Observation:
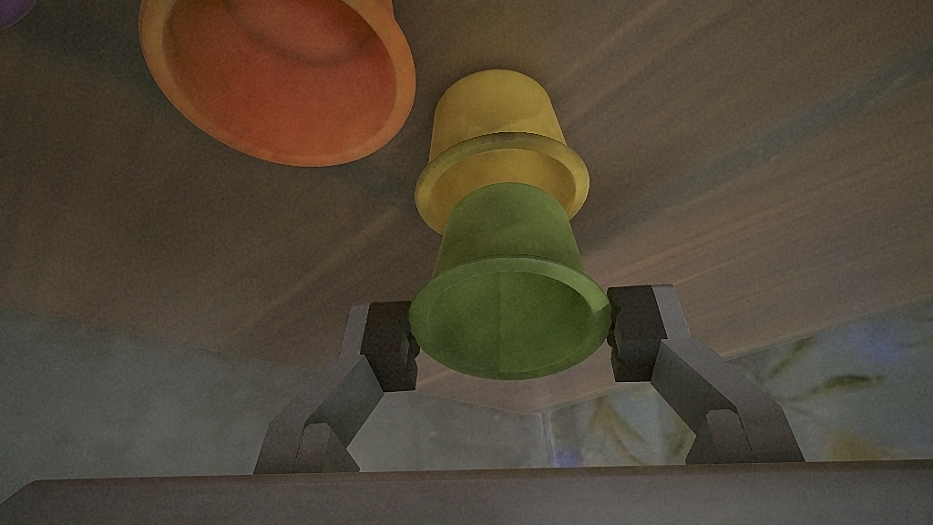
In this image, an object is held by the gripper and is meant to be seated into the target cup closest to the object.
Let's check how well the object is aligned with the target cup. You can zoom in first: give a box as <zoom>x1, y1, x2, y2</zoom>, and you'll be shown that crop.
<zoom>260, 0, 650, 390</zoom>
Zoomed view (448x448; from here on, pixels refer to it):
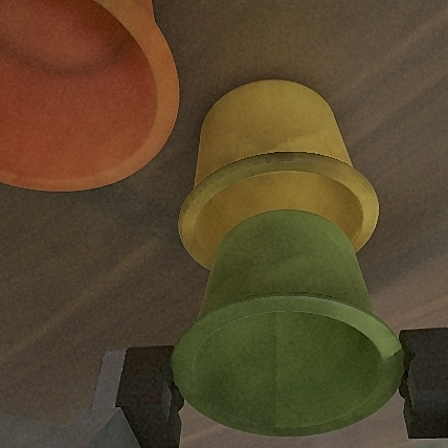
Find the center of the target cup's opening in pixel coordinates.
(278, 231)
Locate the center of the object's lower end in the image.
(284, 263)
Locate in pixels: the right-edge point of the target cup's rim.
(363, 220)
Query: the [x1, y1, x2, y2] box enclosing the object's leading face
[214, 206, 355, 310]
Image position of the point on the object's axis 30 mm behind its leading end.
(286, 351)
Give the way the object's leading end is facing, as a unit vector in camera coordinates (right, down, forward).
[0.04, -0.71, 0.70]
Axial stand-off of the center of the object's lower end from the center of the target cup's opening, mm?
13 mm
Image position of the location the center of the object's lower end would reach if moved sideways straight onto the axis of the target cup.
(283, 270)
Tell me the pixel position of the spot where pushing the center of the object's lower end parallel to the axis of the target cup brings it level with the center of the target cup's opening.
(279, 223)
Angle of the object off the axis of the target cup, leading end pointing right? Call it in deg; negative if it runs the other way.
+3.5
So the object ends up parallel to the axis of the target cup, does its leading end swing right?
no
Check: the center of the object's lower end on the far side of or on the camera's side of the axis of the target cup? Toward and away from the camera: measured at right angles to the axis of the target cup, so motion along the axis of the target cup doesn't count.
camera's side
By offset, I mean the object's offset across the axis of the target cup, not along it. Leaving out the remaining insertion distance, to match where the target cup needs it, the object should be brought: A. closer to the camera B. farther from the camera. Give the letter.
B
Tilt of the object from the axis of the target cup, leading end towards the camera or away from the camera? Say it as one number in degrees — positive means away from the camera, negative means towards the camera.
+14.1
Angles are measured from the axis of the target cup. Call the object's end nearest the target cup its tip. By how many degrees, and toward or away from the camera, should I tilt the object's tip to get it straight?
14.1 degrees, toward the camera.
